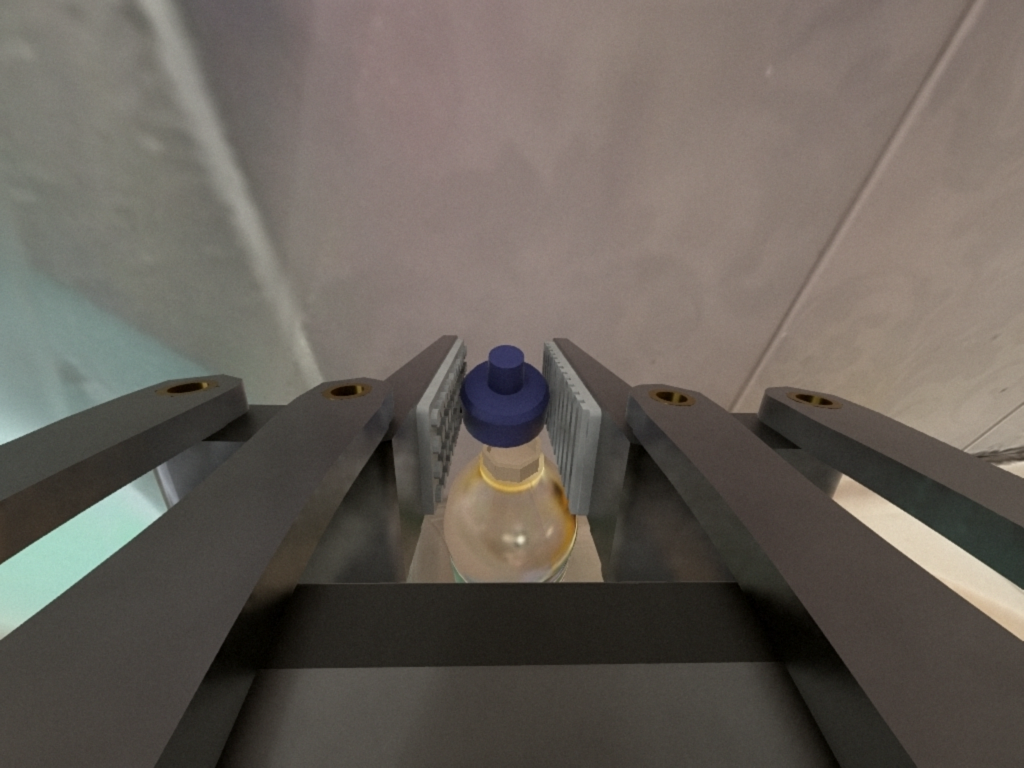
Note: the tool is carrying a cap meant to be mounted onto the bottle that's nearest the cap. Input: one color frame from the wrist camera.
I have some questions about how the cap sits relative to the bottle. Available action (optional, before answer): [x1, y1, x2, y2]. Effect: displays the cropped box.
[410, 330, 600, 520]
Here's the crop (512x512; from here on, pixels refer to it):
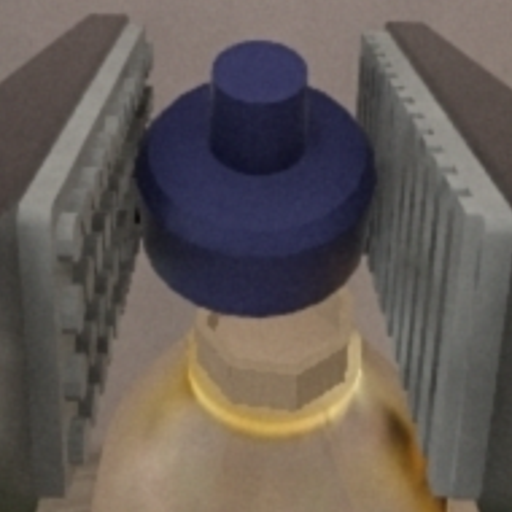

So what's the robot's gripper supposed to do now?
Swing the cap's top 7° away from the viewer, pivoting on its lower end. Move the cap 2.6 mm to the right. Then slide it straight on.
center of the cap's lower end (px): (254, 222)
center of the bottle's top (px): (276, 309)
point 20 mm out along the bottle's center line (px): (279, 184)
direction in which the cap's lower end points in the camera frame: [-0.04, 0.70, 0.71]
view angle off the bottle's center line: 41°

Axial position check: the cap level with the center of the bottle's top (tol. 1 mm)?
no
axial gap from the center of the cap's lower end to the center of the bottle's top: 14.9 mm
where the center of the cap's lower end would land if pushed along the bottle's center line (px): (254, 312)
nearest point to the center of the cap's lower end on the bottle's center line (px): (278, 219)
